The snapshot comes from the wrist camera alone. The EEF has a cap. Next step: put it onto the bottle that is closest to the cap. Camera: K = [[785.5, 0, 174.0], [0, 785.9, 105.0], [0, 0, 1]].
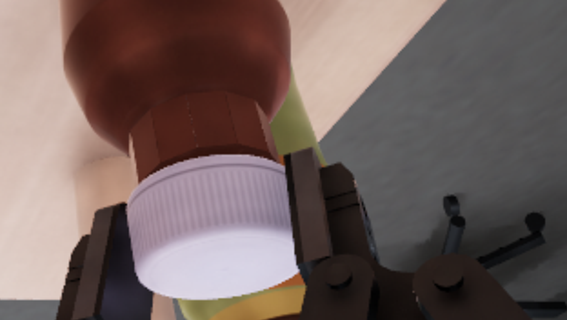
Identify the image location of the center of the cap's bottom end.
(212, 195)
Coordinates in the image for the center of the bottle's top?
(209, 186)
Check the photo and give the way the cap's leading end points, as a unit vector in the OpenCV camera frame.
[-0.11, -0.83, 0.55]
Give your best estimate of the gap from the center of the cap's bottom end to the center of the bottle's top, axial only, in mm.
2.5 mm
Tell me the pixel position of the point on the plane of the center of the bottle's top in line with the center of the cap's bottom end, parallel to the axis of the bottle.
(210, 186)
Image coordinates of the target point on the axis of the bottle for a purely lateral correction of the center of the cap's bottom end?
(211, 195)
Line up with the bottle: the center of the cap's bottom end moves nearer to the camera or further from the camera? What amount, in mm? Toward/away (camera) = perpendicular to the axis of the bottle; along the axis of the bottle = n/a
nearer, 0.2 mm
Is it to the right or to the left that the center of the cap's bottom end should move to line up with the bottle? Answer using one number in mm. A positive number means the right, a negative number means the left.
-0.2
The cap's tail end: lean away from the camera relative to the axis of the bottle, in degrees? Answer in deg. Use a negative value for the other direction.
3
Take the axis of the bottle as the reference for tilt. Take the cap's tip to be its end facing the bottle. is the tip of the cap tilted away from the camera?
no
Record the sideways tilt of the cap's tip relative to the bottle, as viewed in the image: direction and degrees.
Right, 4°
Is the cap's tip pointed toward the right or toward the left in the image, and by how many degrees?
Toward the right, 4°
